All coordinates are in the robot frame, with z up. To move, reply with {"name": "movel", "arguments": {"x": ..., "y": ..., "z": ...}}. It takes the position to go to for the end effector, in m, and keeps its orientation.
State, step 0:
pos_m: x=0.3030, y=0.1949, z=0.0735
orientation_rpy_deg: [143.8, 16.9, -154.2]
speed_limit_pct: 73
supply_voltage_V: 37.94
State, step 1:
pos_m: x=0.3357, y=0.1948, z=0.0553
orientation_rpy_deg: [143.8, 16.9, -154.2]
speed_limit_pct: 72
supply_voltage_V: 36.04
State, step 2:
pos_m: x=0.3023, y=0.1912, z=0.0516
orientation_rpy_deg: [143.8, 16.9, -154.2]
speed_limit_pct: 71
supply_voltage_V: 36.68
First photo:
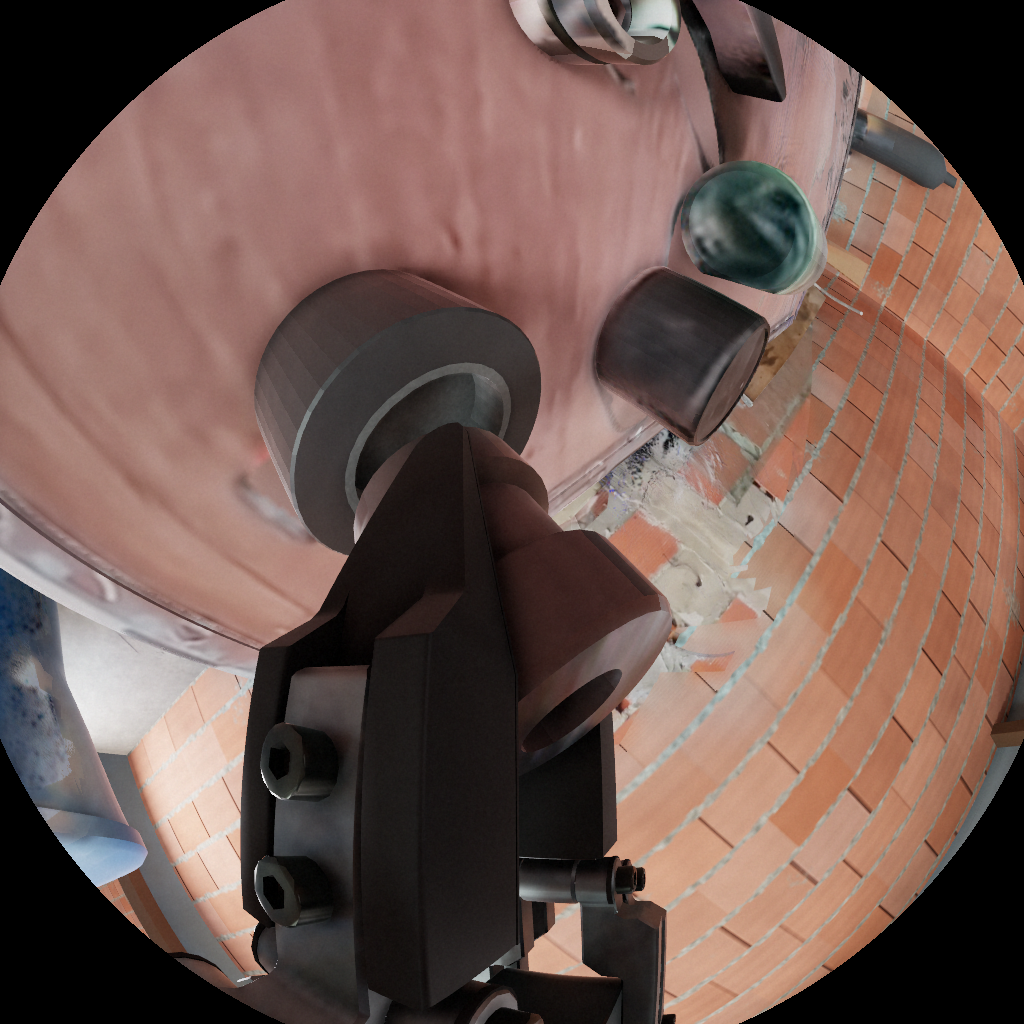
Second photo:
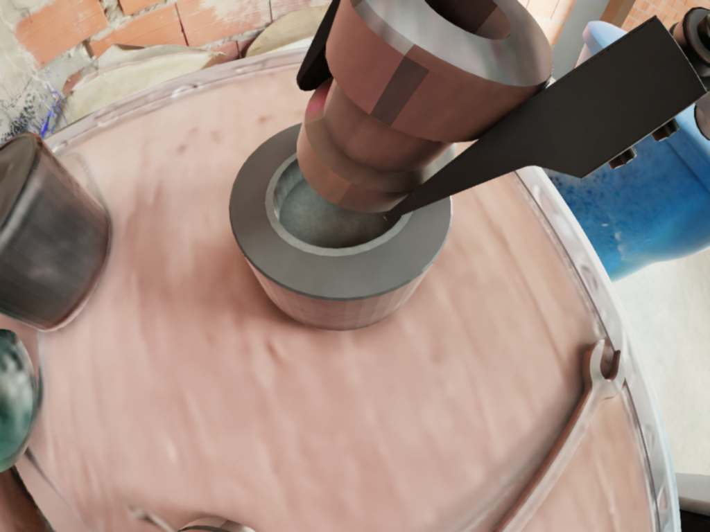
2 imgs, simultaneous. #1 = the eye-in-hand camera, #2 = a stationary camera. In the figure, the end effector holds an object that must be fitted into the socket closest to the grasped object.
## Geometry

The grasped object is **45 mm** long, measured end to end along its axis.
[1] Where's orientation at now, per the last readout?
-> [143.8, 16.9, -154.2]

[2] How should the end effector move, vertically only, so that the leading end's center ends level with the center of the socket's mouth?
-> {"name": "movel", "arguments": {"x": 0.3023, "y": 0.1912, "z": 0.0408}}

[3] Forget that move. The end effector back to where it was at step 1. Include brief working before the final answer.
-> Now at x=0.3023, y=0.1912, z=0.0516
Move by x=0.0334, y=0.0036, z=0.0037
x: 0.3023 + 0.0334 = 0.3357
y: 0.1912 + 0.0036 = 0.1948
z: 0.0516 + 0.0037 = 0.0553
Answer: {"name": "movel", "arguments": {"x": 0.3357, "y": 0.1948, "z": 0.0553}}
